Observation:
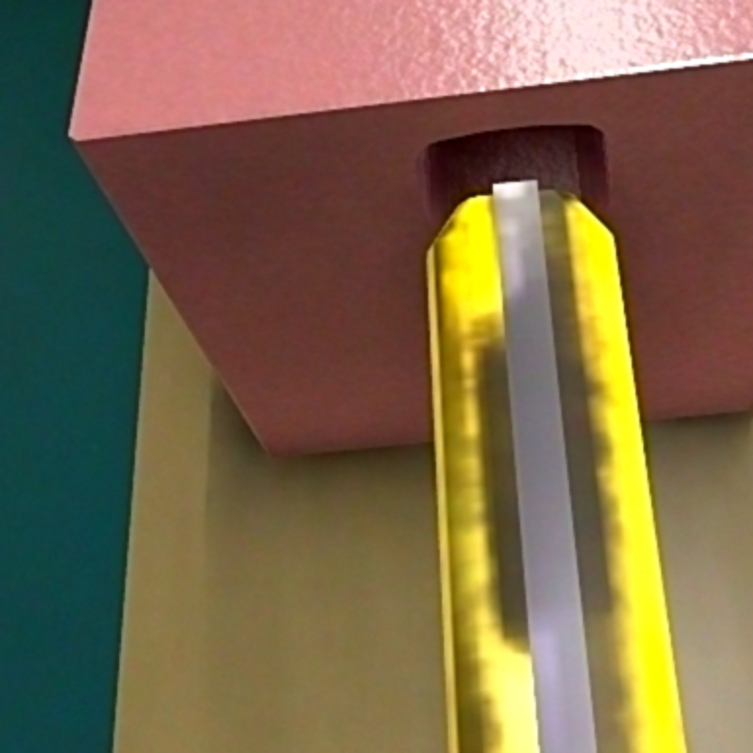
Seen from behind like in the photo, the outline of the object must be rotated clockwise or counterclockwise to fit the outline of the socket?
counterclockwise
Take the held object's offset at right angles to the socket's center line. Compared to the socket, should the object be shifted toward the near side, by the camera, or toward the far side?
Toward the far side, 4.7 mm.
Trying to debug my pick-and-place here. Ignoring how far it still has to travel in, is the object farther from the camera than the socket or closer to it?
Closer
